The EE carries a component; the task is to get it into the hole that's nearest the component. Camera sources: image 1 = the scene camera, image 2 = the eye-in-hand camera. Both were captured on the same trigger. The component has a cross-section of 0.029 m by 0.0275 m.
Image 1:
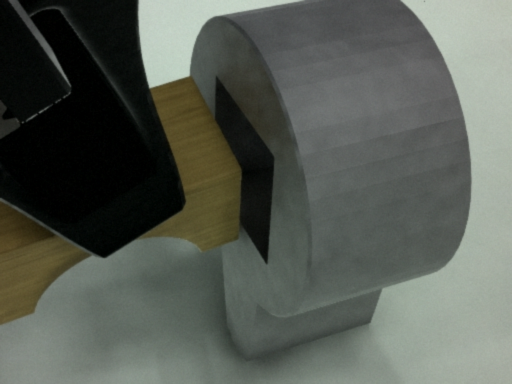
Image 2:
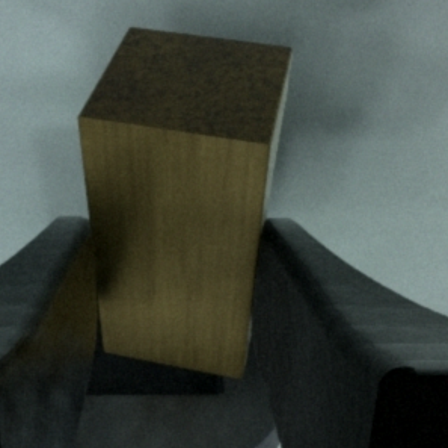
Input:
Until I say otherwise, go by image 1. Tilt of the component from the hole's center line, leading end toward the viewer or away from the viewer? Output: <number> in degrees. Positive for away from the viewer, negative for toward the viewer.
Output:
-4
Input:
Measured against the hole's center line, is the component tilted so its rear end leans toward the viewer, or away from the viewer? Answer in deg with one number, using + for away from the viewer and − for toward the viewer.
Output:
4
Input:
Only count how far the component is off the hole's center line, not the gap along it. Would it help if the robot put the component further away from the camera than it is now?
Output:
No
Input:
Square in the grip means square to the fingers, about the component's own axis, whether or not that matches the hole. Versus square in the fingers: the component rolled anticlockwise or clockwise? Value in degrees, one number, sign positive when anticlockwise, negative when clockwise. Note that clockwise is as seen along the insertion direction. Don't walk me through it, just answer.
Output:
-14
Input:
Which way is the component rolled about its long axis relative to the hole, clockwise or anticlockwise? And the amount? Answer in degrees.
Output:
clockwise, 14°
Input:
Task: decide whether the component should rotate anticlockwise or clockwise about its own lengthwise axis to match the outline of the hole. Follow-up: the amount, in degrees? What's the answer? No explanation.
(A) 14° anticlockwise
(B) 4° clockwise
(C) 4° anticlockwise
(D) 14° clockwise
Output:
A
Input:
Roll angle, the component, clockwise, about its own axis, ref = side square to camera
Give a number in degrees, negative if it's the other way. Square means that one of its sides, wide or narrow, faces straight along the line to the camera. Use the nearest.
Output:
-34
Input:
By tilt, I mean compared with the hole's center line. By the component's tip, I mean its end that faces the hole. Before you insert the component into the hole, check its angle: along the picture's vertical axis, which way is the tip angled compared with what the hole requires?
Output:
Up
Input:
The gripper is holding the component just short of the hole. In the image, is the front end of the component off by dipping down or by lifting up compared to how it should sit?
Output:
up
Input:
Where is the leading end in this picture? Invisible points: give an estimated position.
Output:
[215, 158]
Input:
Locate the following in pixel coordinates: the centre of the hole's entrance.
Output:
[241, 169]
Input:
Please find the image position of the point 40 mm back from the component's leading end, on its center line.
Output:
[45, 215]
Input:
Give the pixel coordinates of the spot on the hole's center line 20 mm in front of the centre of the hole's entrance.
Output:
[155, 190]
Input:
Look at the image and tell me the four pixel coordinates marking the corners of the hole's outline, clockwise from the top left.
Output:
[215, 74], [274, 157], [267, 266], [214, 180]
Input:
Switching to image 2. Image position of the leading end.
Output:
[186, 313]
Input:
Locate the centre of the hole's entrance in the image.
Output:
[147, 329]
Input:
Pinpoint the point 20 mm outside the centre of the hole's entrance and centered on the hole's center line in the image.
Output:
[144, 275]
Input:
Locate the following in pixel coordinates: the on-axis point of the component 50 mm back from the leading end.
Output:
[190, 122]
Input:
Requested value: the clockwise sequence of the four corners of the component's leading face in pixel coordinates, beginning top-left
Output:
[139, 256], [262, 278], [242, 379], [102, 351]
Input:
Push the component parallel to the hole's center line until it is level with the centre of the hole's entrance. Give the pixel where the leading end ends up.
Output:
[186, 319]
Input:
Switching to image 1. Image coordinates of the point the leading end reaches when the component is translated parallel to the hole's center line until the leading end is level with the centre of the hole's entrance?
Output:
[226, 156]
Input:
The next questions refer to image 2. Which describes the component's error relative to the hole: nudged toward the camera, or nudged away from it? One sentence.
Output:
It's nudged away from the camera.
